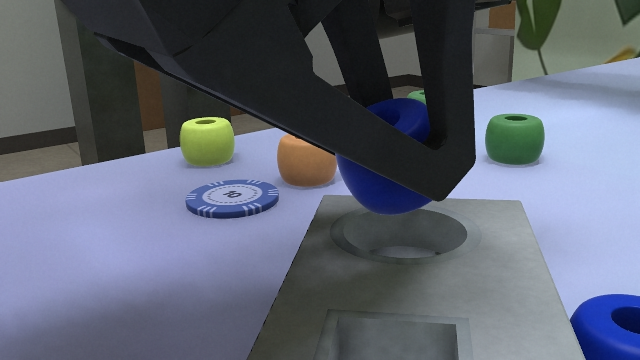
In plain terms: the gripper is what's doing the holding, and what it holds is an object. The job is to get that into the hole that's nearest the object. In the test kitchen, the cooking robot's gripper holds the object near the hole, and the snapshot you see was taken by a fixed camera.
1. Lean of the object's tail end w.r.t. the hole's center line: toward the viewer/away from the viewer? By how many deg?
Toward, 16 deg
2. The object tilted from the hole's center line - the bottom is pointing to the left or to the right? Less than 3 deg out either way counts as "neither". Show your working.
Bottom at [406, 187]
10 mm back along its center line: [393, 157]
If it were straight, that would be at [406, 151]
The difference has a component of 12.8 px to the left
At about 3.9 px/mm, that's 12.8 / 3.9 = 3.3 mm
Its tail end leans asin(3.3 / 10) = 19° that way, so its bottom points to the right
Final answer: Right
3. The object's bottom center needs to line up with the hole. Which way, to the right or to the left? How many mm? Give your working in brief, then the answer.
Bottom at [406, 187], hole at [404, 230]
Gap along the axis ≈ 12.4 mm
Pushed straight in, it lands at [405, 230]
Its miss has a component of 1.2 px to the right
Scale that way ≈ 3.71 px/mm
Offset = 1.2 / 3.71 = 0.3 mm
Final answer: Left, 0.3 mm
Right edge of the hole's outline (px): [467, 232]
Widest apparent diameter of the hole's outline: 124 px
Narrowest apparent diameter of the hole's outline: 50 px
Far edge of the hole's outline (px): [404, 207]
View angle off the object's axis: 56 deg
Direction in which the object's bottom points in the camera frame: [0.39, 0.78, 0.50]
